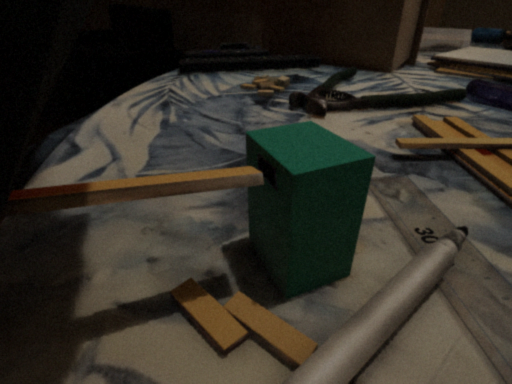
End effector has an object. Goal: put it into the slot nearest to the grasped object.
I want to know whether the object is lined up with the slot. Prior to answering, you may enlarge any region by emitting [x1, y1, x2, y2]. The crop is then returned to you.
[140, 60, 350, 270]
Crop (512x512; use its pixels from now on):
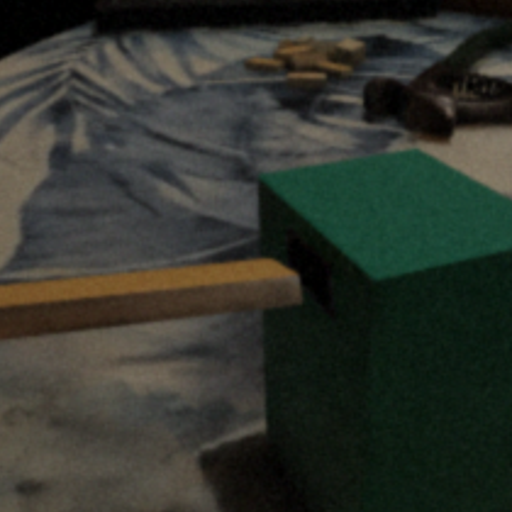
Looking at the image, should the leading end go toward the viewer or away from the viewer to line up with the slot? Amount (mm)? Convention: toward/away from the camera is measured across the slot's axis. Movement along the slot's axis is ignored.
away, 1.8 mm
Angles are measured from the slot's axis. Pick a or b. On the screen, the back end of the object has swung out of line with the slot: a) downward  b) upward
b
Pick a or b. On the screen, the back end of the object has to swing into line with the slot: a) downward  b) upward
a
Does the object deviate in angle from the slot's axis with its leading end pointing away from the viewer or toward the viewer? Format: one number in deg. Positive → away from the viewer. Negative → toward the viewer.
2
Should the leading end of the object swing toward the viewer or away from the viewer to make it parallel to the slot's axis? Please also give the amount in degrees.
toward, 2 degrees
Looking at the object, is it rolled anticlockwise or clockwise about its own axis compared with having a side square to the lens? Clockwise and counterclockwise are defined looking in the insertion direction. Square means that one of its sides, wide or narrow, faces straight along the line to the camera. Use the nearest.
clockwise
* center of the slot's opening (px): x=310, y=270
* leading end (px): x=286, y=279
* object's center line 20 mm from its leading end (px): x=146, y=295
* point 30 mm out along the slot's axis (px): x=104, y=315
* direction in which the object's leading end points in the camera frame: [0.92, -0.13, 0.36]
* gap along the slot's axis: 4.5 mm
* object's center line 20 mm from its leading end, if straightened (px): x=148, y=309
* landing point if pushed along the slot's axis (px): x=315, y=273
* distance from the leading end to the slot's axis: 1.8 mm
